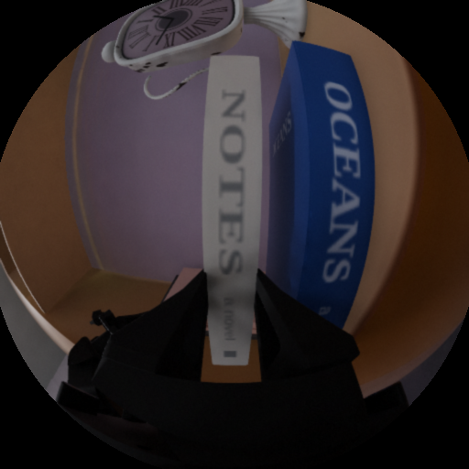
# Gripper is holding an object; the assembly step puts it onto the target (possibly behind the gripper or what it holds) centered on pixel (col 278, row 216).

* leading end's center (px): [247, 216]
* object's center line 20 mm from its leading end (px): [227, 216]
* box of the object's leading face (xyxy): [240, 56, 259, 365]
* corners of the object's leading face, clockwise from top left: [259, 56], [247, 365], [240, 279], [244, 135]
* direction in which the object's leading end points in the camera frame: [1.00, 0.02, 0.01]
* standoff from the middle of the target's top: 30 mm
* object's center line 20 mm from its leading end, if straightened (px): [227, 216]
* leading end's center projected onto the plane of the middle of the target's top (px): [276, 217]
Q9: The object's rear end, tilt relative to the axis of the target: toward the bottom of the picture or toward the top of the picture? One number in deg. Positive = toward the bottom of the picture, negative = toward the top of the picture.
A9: 0
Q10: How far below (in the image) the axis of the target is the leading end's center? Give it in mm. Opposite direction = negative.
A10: 0
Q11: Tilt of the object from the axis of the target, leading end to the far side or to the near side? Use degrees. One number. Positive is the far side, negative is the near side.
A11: +5
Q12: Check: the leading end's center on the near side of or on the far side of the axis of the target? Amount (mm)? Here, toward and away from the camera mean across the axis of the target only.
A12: Hard to tell from this view: somewhere between 5 mm to the near side and 18 mm to the far side. A closer look or another angle would help.
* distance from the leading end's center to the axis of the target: 14 mm
